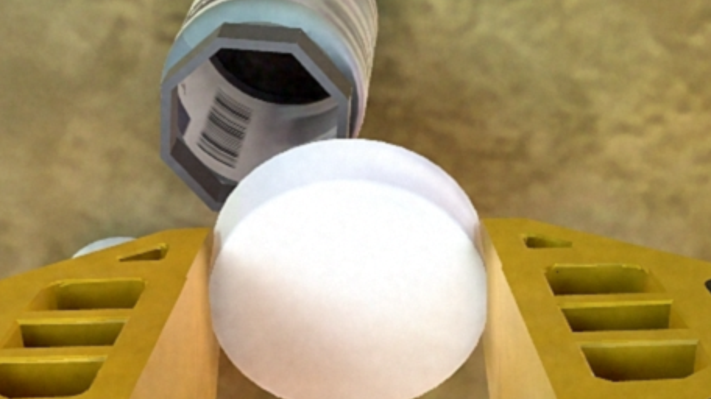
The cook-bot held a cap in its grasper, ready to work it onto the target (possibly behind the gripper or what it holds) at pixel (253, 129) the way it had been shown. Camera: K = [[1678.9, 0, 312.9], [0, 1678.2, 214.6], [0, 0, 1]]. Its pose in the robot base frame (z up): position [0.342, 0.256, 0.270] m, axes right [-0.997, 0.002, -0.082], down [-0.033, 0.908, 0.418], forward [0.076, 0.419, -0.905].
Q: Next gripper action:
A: Tilt the cap's rear end 6° left and 7° toward the camera, pivoting on its leading end. Shift the cap 15 mm left and 1 mm toward the camera. Then guide it straight on.
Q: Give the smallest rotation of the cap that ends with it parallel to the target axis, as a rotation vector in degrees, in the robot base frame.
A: [8, 4, 0]
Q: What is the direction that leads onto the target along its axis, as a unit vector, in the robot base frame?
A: [0.00, 0.00, -1.00]
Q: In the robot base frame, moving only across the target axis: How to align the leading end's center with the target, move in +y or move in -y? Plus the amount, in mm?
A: 4 mm -y
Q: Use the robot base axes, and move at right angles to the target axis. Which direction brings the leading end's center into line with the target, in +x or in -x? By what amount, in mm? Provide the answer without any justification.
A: 15 mm +x
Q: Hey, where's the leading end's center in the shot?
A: (347, 253)
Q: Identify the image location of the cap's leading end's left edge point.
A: (213, 231)
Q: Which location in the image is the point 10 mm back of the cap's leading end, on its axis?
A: (348, 302)
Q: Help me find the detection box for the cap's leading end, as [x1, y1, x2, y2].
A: [212, 136, 483, 360]
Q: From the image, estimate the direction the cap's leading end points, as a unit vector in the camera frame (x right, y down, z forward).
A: [0.01, -0.55, 0.84]
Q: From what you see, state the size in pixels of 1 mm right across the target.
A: 7.3
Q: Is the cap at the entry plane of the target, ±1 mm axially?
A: no
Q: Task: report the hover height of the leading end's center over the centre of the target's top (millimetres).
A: 30
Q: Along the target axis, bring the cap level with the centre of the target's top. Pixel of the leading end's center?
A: (361, 158)
